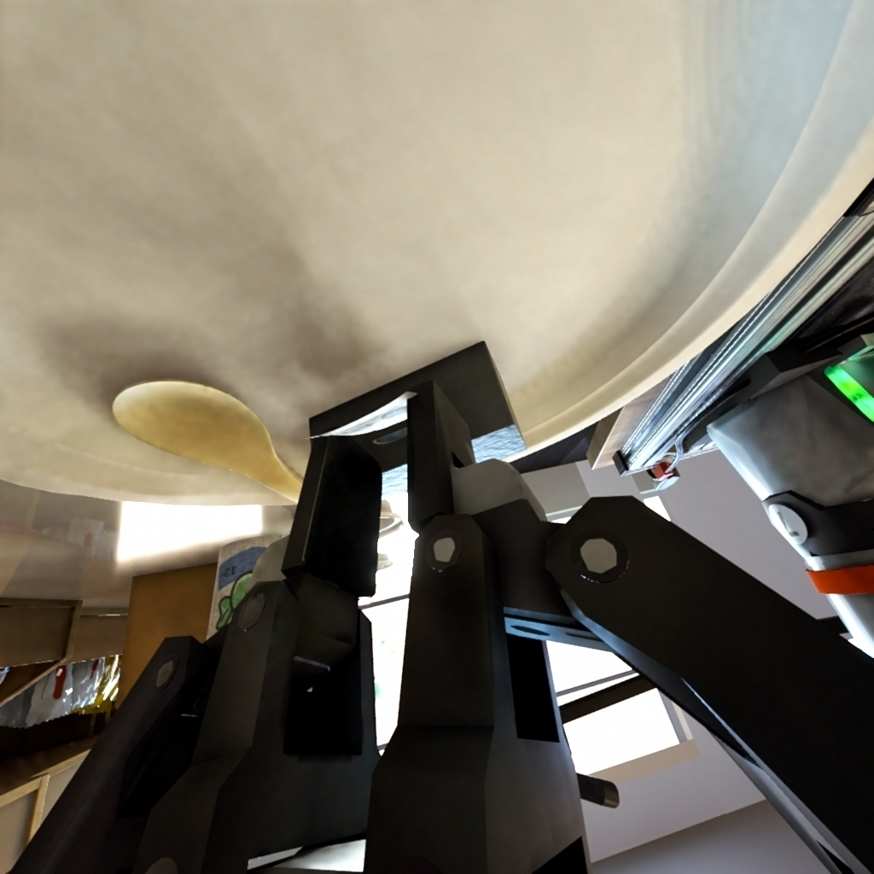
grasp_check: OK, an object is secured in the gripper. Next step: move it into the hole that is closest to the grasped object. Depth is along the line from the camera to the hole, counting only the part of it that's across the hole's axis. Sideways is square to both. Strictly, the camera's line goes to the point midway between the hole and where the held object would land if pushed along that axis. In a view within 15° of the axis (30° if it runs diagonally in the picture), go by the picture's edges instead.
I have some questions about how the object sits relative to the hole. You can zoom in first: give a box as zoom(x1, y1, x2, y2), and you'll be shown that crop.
zoom(290, 320, 480, 510)
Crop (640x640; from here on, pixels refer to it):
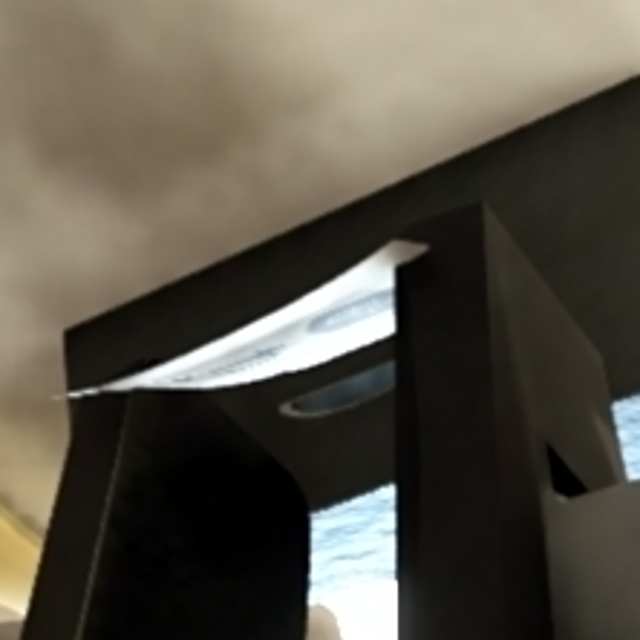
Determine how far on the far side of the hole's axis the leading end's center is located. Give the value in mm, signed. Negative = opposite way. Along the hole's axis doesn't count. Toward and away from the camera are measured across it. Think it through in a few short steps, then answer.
Leading end at (405, 321), hole at (406, 370)
Gap along the axis ≈ 8.1 mm
Pushed straight in, it lands at (440, 351)
Its miss has a component of 14.6 px towards the camera
Scale that way ≈ 8.2 px/mm
Offset = 14.6 / 8.2 = 1.8 mm
=> -1.8
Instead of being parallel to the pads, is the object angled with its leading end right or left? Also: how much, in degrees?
3° left
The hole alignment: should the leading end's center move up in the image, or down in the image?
Down
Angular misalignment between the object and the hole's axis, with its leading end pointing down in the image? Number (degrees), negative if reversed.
-13
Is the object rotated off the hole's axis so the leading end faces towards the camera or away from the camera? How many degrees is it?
21° away
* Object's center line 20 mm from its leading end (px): (324, 326)
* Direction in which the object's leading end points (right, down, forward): [0.24, -0.08, 0.97]
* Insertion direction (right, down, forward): [0.37, 0.32, 0.87]
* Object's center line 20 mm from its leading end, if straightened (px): (296, 230)
